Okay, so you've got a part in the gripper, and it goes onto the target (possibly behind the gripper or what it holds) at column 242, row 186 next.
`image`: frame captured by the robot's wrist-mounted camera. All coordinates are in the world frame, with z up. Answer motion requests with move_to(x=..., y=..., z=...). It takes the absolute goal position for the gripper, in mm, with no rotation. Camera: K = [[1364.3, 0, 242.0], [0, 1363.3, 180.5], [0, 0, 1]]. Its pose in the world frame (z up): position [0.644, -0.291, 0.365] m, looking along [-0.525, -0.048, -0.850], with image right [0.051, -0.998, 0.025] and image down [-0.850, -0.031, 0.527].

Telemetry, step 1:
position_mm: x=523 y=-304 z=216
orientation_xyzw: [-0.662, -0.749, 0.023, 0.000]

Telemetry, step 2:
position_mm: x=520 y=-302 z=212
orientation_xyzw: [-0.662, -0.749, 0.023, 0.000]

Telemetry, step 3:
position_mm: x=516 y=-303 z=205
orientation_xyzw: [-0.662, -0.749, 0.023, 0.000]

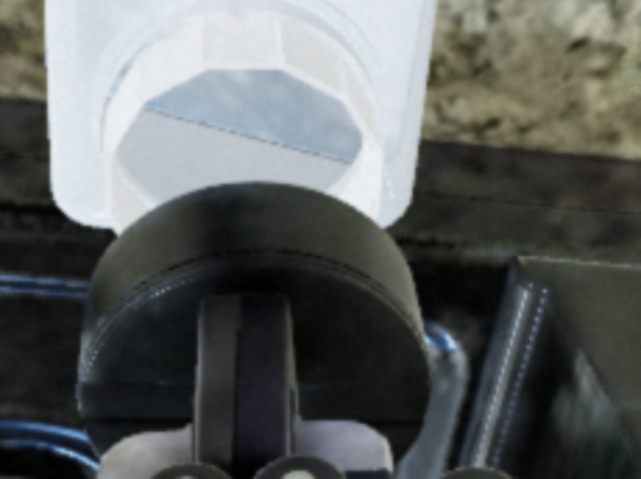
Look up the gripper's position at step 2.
x=520 y=-302 z=212
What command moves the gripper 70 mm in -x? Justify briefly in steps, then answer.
Now at x=516 y=-303 z=205
Move by x=-70 y=0 z=0
x: 516 - 70 = 446
y: -303 + 0 = -303
z: 205 + 0 = 205
Answer: move_to(x=446, y=-303, z=205)
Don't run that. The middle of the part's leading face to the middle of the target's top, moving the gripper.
move_to(x=530, y=-301, z=188)
